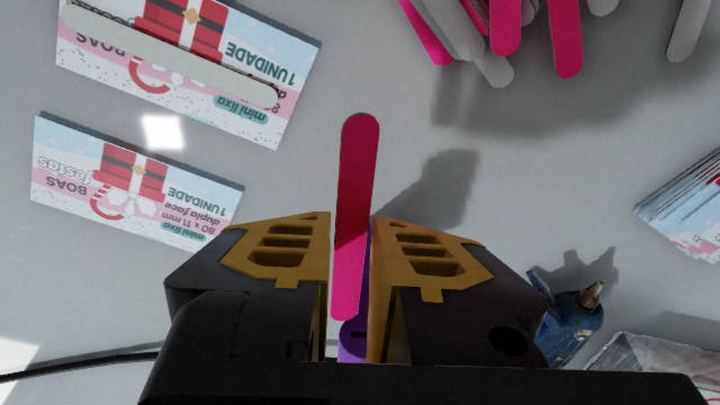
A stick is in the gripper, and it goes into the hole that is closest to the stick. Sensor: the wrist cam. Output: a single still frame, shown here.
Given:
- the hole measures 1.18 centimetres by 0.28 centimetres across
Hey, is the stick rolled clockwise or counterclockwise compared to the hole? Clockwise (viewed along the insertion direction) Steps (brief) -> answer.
Across its leading end, its midline runs from [333, 321] to [352, 318]
Matched to the hole, that would run from [333, 319] to [353, 320]
So it's rolled about 12° counterclockwise
=> counterclockwise
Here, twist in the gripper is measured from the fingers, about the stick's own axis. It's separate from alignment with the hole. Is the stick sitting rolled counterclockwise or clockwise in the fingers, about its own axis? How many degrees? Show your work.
Across its leading end, its midline runs from [333, 321] to [352, 318]
Square in the fingers, that would run from [333, 319] to [353, 320]
So it's rolled about 12° counterclockwise
=> counterclockwise, 12 degrees
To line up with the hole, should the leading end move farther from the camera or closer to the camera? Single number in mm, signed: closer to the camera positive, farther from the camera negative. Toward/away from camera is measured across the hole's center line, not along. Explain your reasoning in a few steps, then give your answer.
Leading end at [343, 319], hole at [366, 334]
Gap along the axis ≈ 12.6 mm
Pushed straight in, it lands at [341, 340]
Its miss has a component of 8.6 px closer to the camera
Scale that way ≈ 2.23 px/mm
Offset = 8.6 / 2.23 = 3.9 mm
=> -3.9
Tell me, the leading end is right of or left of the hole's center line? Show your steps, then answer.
Leading end at [343, 319], hole at [366, 334]
Gap along the axis ≈ 12.6 mm
Pushed straight in, it lands at [341, 340]
Its miss has a component of 24.1 px left
Scale that way ≈ 2.63 px/mm
Offset = 24.1 / 2.63 = 9.2 mm
=> left
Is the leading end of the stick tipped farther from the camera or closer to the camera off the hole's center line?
closer
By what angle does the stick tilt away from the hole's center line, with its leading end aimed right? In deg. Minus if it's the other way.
-1
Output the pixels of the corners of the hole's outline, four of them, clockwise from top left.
[351, 331], [381, 332], [381, 338], [351, 337]
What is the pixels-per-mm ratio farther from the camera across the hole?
2.2
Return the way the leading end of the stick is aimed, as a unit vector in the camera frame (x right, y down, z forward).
[-0.08, 0.80, 0.59]
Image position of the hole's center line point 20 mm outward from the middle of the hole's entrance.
[370, 300]
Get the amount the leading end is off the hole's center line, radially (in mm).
9.9 mm
